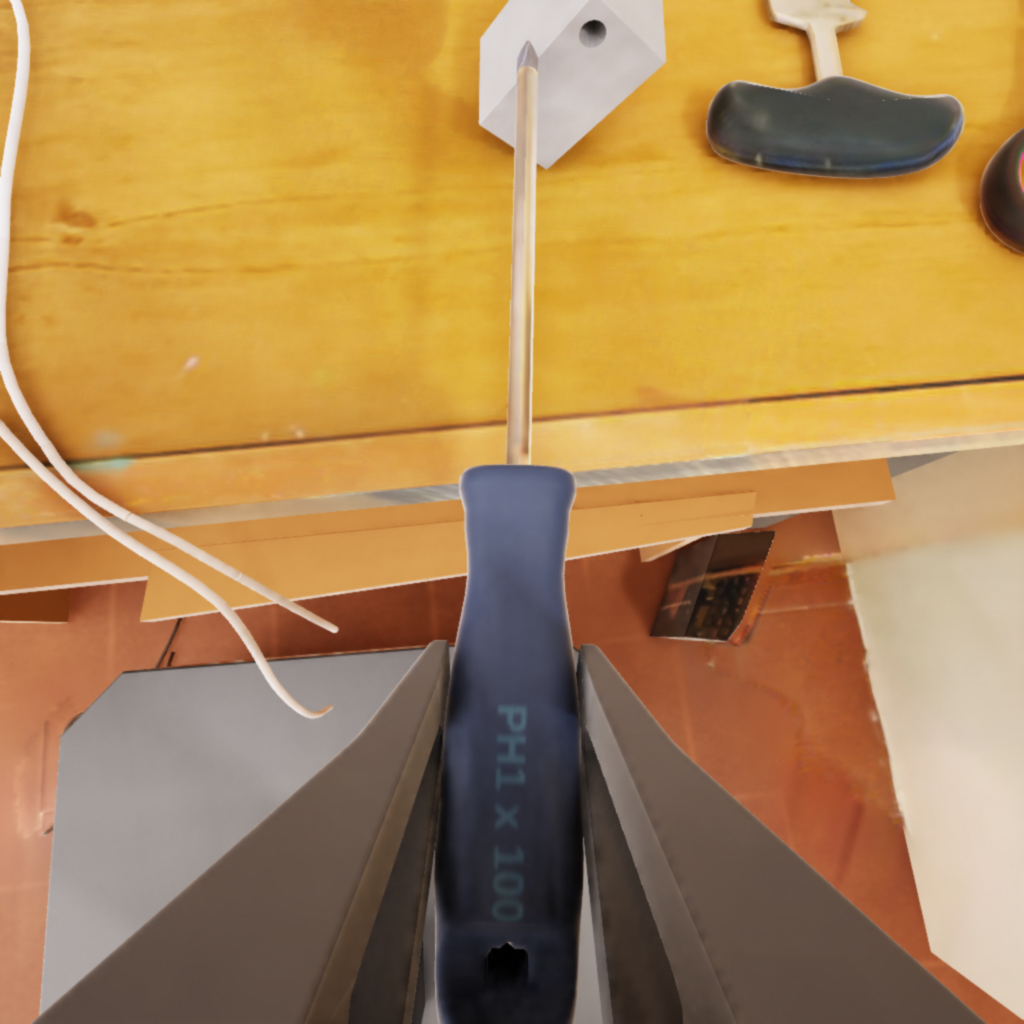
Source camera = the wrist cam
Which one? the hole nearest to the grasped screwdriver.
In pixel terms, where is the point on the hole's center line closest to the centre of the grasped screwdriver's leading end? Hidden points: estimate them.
(593, 55)
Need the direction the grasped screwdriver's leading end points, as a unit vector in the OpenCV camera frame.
[0.03, -0.98, 0.20]
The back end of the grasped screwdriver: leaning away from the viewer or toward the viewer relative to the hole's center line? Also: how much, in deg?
0 degrees
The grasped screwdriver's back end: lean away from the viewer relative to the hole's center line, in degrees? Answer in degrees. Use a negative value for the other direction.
0
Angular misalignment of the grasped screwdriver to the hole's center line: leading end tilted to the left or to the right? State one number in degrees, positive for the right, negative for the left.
1
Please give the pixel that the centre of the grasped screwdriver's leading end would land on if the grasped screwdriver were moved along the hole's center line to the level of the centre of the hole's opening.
(528, 19)
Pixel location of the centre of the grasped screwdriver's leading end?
(528, 41)
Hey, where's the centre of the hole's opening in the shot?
(592, 34)
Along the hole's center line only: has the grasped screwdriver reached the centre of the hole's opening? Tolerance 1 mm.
No
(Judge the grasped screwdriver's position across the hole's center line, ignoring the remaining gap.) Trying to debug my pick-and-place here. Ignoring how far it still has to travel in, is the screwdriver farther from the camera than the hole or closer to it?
Closer
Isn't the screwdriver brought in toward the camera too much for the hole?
Yes
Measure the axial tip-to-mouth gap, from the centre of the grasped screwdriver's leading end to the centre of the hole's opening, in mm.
6
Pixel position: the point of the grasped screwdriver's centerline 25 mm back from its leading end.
(526, 131)
